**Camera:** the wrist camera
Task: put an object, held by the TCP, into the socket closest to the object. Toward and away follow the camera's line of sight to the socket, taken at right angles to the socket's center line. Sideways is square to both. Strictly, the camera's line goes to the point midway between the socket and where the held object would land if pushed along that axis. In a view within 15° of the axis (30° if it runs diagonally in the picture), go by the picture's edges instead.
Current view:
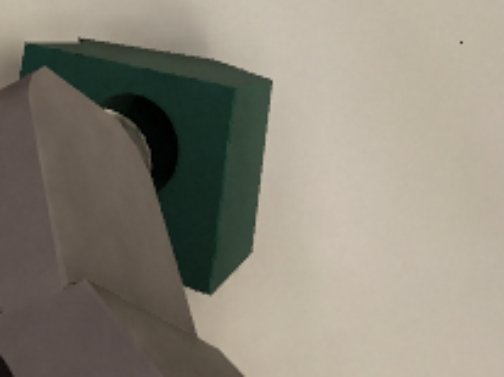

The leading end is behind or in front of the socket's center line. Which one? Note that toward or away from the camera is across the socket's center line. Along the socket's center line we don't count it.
in front
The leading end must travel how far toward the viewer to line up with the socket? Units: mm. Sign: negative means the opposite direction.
-4.4
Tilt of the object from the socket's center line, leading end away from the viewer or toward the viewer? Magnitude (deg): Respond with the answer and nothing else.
1° away
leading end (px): [104, 159]
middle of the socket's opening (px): [129, 145]
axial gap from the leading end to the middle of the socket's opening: 23.7 mm
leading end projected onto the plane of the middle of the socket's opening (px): [154, 142]
